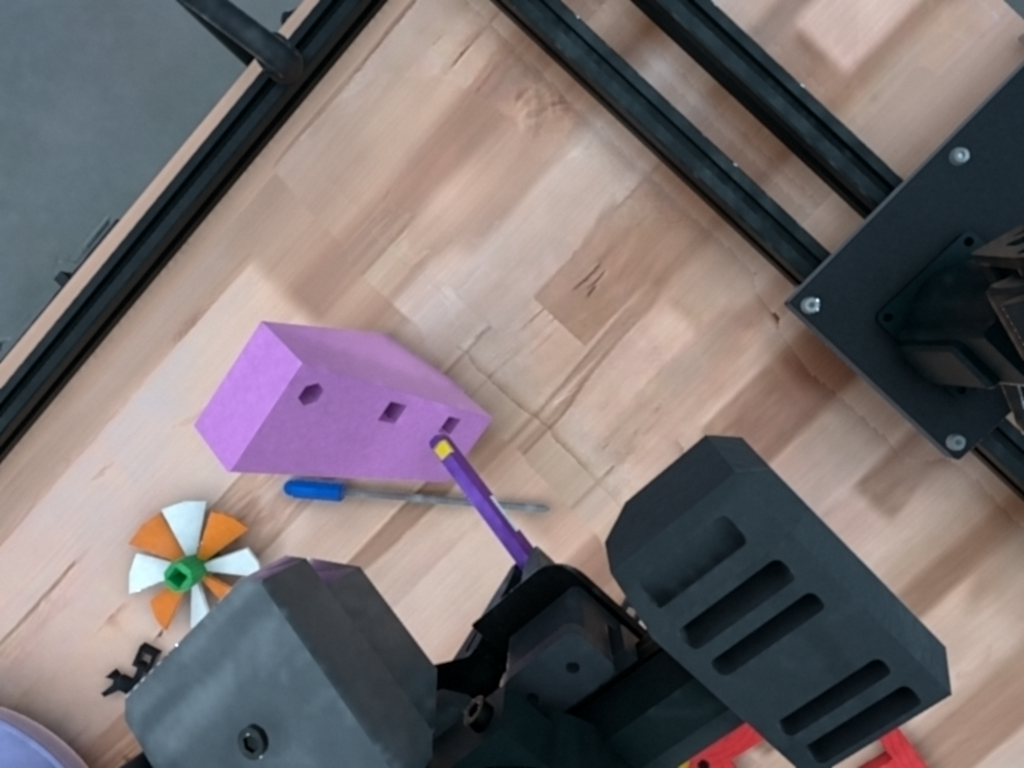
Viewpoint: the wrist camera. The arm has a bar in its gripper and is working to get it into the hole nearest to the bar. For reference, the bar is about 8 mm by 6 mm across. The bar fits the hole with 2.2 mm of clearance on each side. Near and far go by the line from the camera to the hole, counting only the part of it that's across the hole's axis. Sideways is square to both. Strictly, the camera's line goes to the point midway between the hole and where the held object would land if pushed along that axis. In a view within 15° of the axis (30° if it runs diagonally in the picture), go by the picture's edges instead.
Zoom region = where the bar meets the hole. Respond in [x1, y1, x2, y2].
[340, 340, 530, 530]
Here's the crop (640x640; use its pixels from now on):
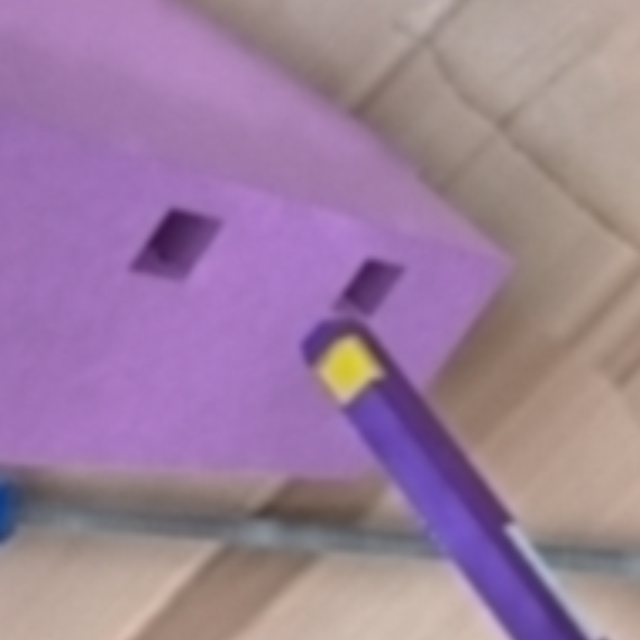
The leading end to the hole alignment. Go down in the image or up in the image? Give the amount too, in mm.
5 mm down
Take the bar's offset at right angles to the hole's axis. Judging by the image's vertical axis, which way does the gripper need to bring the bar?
Down
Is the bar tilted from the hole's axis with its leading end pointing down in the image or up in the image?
Up
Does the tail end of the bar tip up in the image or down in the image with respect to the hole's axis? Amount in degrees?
9° down
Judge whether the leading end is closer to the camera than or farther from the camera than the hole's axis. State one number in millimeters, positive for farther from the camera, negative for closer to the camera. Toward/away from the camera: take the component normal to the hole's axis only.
-4
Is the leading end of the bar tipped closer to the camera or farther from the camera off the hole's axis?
Closer
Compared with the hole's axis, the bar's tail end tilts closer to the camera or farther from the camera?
Farther
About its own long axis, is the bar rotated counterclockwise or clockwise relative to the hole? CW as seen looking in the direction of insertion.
Counterclockwise
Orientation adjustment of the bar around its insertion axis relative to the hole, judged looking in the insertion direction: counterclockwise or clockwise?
clockwise
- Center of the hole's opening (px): (177, 245)
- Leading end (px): (324, 328)
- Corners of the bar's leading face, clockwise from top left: (320, 316), (355, 310), (328, 340), (292, 346)
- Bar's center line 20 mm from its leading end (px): (419, 454)
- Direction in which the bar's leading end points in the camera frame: [-0.61, -0.73, 0.31]
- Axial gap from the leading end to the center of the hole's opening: 27 mm
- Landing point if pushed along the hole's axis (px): (194, 204)
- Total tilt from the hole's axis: 14°
